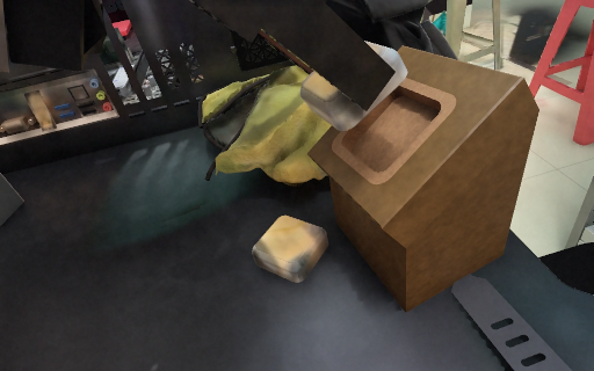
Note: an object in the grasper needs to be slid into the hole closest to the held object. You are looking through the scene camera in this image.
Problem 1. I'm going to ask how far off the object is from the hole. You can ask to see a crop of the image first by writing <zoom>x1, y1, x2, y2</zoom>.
<zoom>260, 20, 450, 210</zoom>
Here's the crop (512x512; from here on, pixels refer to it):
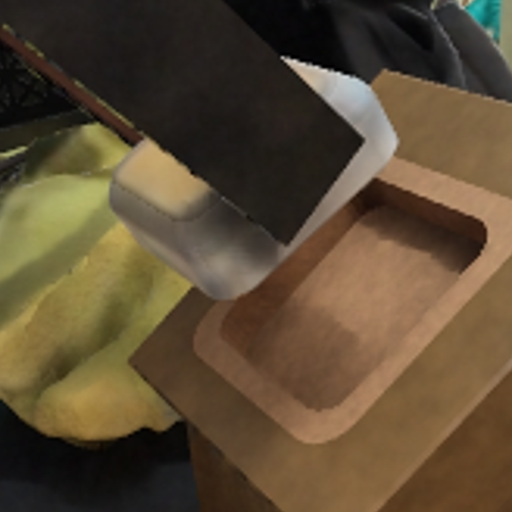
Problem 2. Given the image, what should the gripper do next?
Swing the object's tail end 7 degrees left, pivoting on its leading end. Move the object 2 mm towards the camera. Then slide it straight in.
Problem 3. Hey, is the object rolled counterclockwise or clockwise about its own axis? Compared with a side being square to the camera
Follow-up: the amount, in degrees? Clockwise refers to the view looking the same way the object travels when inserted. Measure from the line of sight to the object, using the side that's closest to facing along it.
counterclockwise, 15 degrees
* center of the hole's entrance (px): [341, 285]
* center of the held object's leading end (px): [260, 197]
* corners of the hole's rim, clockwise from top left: [355, 168], [503, 229], [324, 423], [209, 331]
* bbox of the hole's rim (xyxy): [209, 168, 503, 423]
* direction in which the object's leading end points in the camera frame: [0.57, 0.57, 0.59]
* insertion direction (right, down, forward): [0.65, 0.49, 0.58]
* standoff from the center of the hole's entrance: 22 mm
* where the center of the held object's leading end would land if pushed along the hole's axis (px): [336, 282]
